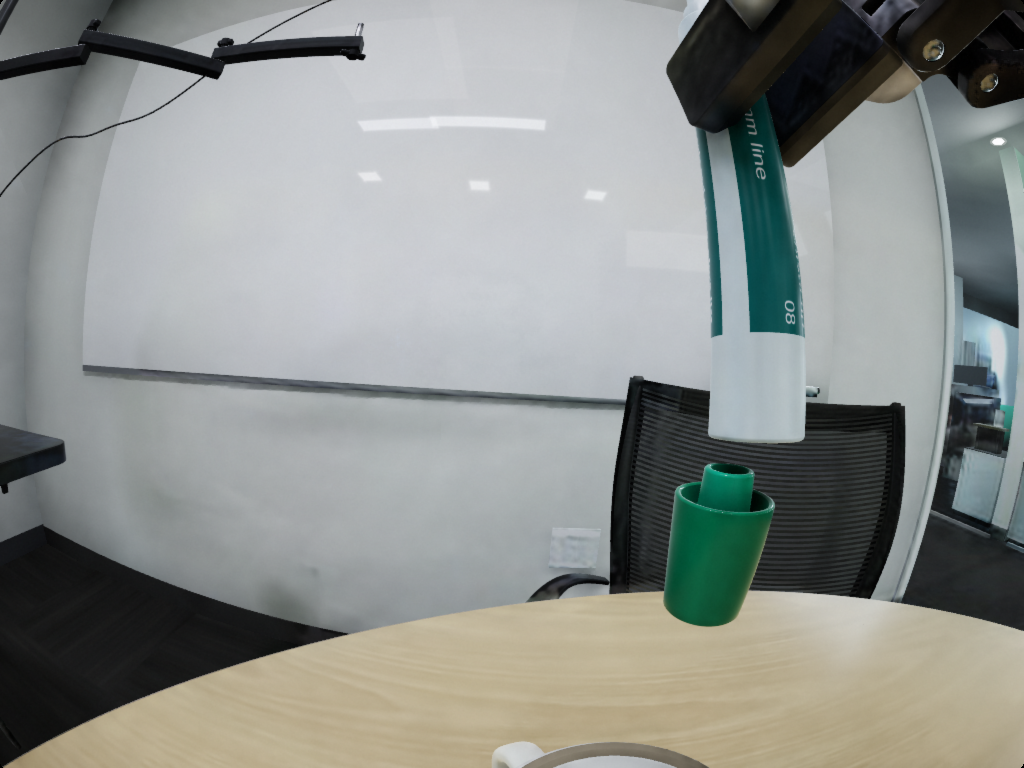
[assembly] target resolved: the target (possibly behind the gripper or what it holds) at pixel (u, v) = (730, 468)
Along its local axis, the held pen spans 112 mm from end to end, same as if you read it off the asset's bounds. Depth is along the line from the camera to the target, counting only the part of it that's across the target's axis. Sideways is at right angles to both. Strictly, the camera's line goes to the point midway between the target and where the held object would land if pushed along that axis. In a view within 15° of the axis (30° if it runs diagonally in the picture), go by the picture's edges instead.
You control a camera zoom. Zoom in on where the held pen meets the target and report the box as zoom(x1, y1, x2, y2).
zoom(630, 220, 930, 520)
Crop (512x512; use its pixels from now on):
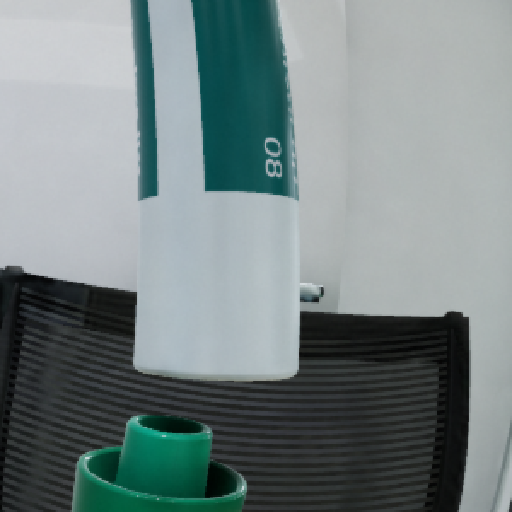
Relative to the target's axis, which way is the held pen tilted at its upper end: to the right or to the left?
left
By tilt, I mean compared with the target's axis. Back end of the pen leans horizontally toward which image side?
Left
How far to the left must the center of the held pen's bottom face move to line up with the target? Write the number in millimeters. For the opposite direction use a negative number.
4.0
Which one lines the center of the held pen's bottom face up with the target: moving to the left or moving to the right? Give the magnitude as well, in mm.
left, 4.0 mm
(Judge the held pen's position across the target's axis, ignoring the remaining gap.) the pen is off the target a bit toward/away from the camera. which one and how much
away, 3.5 mm
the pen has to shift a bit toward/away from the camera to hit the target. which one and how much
toward, 3.5 mm
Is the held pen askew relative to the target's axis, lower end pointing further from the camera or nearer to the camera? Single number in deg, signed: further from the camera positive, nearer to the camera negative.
-4
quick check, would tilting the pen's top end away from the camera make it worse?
yes
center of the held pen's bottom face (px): (215, 373)
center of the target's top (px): (170, 424)
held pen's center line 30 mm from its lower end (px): (213, 93)
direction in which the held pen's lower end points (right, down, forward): [-0.03, 1.00, -0.02]
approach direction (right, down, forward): [-0.06, 0.99, 0.08]
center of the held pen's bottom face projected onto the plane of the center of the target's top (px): (207, 422)
